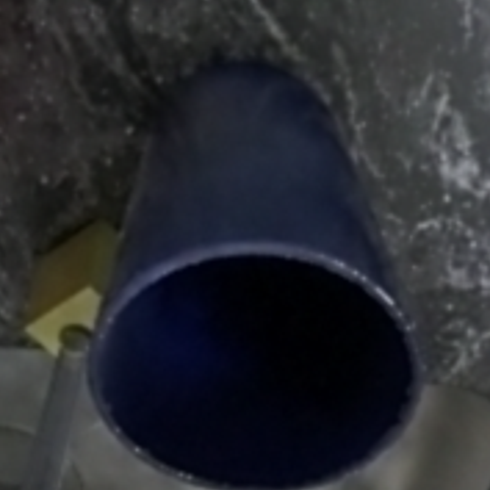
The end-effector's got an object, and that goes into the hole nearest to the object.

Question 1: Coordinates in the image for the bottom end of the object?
(75, 344)
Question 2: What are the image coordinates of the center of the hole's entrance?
(76, 338)
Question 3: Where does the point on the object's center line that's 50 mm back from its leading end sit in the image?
(56, 422)
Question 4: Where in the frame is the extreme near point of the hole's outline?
(79, 324)
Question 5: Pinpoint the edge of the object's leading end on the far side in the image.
(72, 357)
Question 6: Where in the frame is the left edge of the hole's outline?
(58, 334)
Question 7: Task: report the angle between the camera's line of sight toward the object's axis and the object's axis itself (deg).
26°
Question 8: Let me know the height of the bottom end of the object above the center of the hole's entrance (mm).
1.5 mm
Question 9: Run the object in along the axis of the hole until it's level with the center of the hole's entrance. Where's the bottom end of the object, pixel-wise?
(75, 341)
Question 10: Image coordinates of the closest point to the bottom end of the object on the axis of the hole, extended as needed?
(76, 341)
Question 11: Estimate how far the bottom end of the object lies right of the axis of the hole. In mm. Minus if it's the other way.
-0.1
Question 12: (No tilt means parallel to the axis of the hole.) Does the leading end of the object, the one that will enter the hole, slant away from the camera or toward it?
away
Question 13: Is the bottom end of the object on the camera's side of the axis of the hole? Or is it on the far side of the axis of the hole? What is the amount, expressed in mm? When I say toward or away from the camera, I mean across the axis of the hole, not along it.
far side, 1.5 mm
